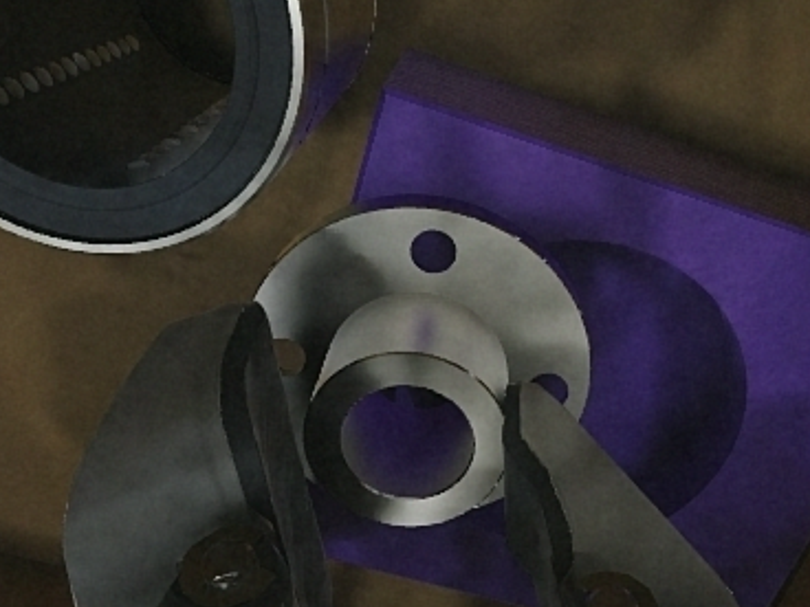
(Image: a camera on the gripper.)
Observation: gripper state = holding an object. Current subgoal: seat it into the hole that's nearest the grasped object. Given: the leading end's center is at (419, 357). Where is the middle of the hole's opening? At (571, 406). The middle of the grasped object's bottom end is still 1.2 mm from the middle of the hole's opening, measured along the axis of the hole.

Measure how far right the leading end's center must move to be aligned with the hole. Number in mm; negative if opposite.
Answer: +25.2
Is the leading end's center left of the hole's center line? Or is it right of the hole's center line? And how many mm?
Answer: 25.2 mm left
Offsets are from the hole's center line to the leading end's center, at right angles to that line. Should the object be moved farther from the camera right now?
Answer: Yes
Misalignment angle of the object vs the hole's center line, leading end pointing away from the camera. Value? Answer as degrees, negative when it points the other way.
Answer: 0
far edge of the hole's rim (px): (565, 546)
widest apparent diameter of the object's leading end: 339 px
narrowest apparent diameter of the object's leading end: 299 px
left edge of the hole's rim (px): (395, 407)
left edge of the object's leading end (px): (250, 358)
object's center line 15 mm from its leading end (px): (412, 403)
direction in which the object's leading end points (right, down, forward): [-0.02, -0.45, 0.89]
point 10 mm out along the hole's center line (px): (575, 438)
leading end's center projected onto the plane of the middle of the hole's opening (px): (420, 353)
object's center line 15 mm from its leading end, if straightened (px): (412, 403)
